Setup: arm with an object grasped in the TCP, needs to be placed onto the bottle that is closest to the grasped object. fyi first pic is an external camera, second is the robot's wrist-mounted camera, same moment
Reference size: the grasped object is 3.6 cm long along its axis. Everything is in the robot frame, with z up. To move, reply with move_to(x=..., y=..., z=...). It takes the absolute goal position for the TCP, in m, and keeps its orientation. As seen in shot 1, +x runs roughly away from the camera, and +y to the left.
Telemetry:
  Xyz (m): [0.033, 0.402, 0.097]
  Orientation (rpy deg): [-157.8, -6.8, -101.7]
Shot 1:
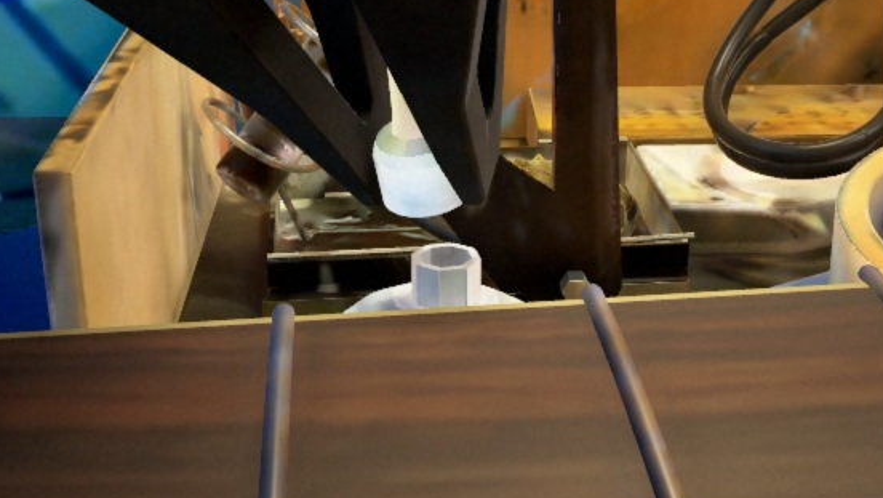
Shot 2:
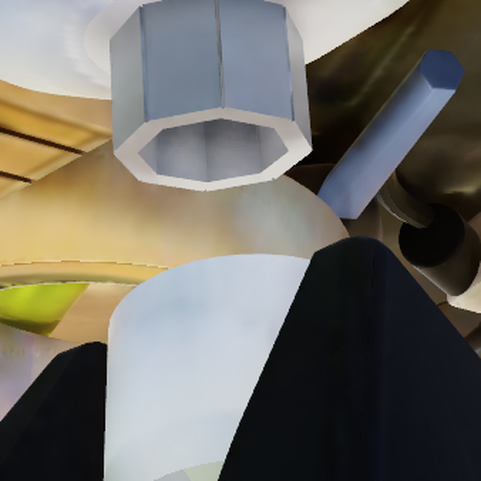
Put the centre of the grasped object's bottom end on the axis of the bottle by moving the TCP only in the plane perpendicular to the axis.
move_to(x=0.034, y=0.399, z=0.097)
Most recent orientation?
[-157.8, -6.8, -101.7]
